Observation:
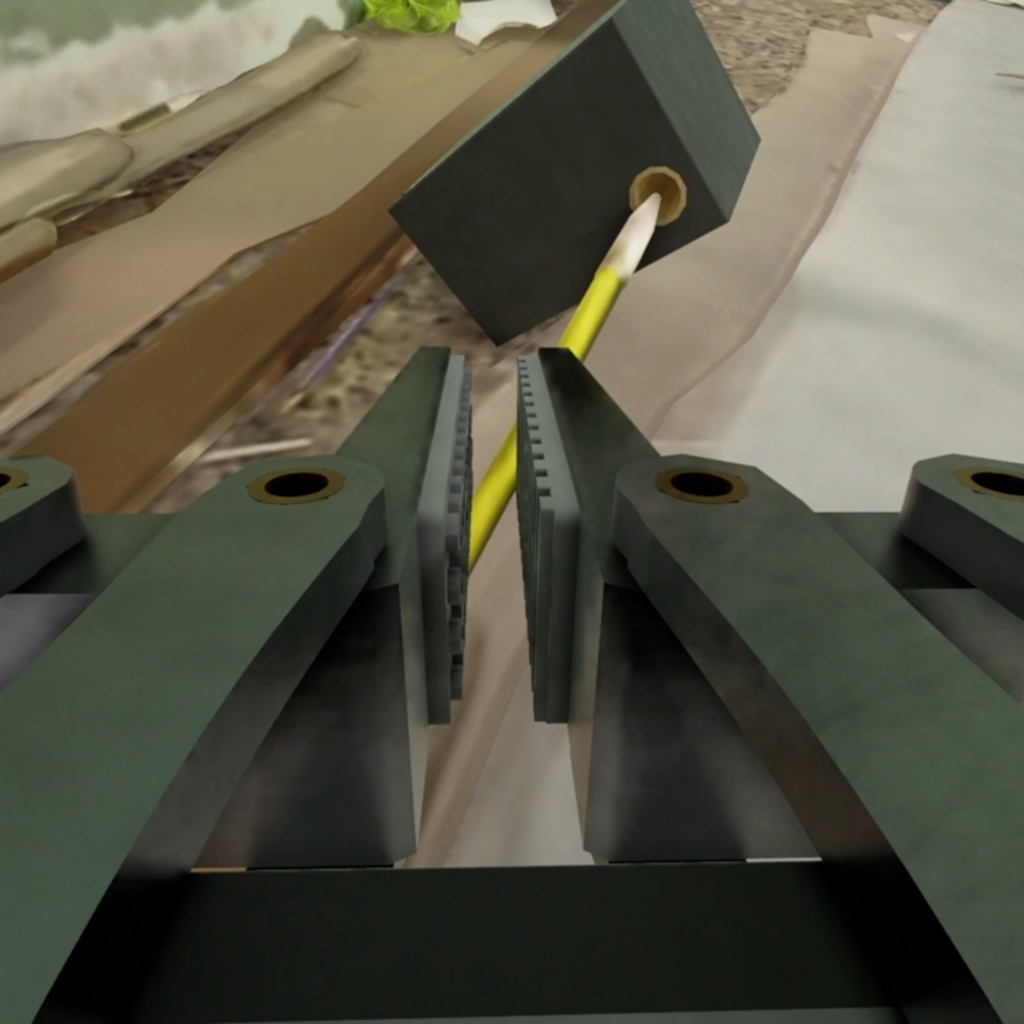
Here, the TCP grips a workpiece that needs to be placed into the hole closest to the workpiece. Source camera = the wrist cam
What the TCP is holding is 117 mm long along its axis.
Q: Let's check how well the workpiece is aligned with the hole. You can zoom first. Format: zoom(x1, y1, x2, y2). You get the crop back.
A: zoom(540, 110, 720, 290)
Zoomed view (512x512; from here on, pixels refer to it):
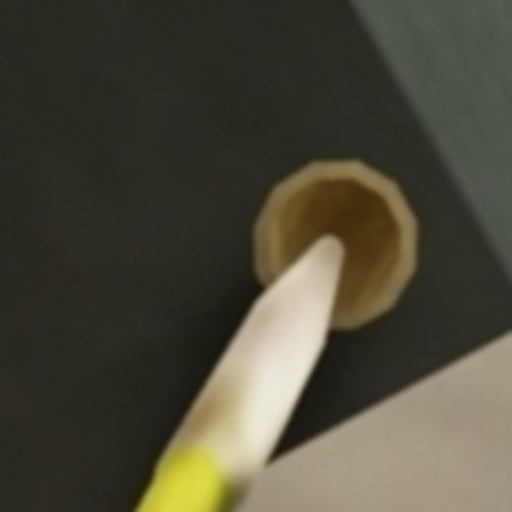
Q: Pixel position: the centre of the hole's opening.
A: x=334, y=247
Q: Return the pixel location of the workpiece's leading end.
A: x=330, y=248
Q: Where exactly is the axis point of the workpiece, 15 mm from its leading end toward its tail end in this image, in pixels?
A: x=249, y=396
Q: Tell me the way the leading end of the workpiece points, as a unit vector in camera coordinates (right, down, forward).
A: [0.43, -0.82, 0.38]
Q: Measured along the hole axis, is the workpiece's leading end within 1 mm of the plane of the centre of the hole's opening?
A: Yes
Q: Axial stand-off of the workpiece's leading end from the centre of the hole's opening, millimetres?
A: 0.8 mm
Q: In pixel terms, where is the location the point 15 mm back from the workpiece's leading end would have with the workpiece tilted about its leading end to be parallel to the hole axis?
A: x=274, y=350
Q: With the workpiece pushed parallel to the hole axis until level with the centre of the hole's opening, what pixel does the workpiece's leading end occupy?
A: x=333, y=243
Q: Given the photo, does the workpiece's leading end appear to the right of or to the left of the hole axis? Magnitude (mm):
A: 0.2 mm left
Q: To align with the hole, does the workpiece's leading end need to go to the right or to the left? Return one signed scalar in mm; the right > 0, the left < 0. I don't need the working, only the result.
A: 0.2
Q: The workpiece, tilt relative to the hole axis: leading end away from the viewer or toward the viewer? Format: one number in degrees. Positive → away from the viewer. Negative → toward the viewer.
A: -15.4
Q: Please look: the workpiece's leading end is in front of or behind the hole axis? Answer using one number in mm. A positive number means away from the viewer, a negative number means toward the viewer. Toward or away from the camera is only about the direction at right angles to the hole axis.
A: -0.2
